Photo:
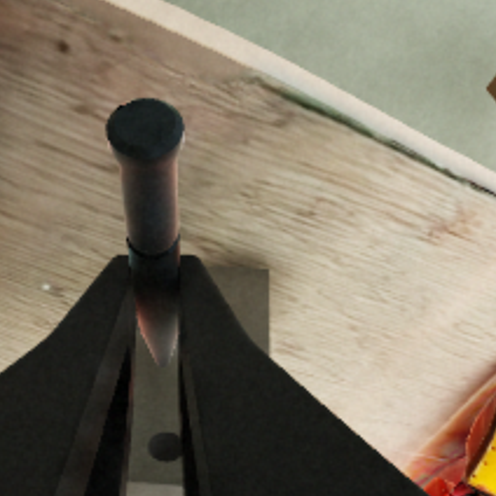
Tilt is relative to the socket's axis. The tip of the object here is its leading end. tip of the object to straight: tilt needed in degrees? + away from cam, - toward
-21°
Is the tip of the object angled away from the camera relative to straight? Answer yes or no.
yes
